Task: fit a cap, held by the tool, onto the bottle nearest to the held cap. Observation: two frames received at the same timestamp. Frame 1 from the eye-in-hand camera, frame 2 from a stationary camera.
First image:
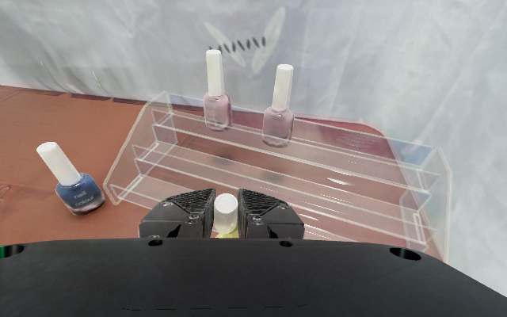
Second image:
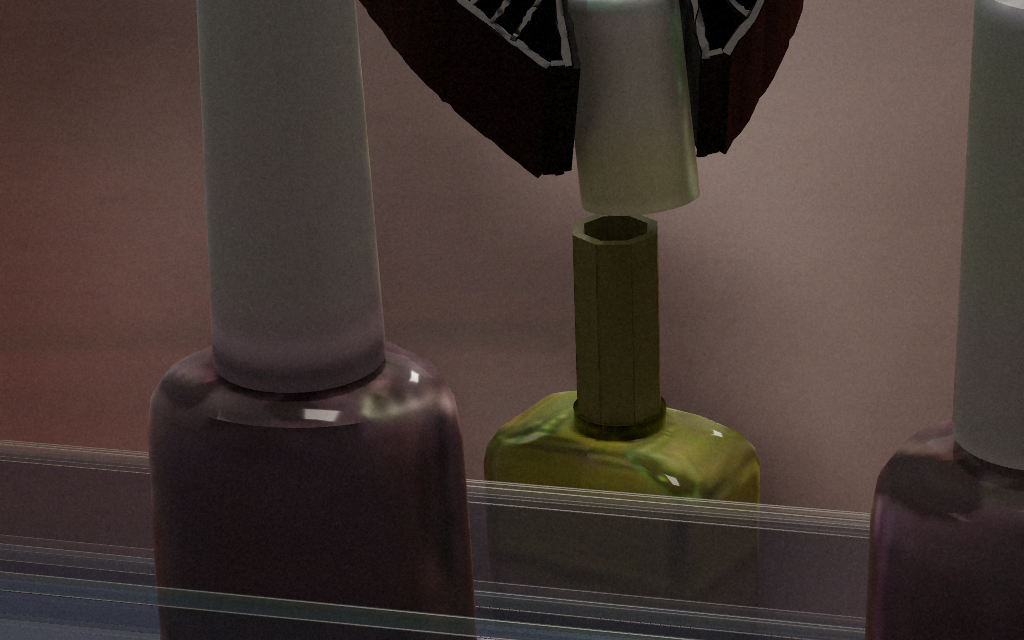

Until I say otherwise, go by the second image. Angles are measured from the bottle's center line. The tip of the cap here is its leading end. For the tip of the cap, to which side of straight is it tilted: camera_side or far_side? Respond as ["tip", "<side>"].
["tip", "camera_side"]
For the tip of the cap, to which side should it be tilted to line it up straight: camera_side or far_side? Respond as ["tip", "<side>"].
["tip", "far_side"]
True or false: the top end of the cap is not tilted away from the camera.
False
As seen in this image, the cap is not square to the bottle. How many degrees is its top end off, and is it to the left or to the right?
5 degrees, to the left
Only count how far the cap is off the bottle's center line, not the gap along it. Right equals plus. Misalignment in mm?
3.5 mm
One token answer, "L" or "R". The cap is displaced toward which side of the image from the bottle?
R
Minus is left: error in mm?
3.5 mm
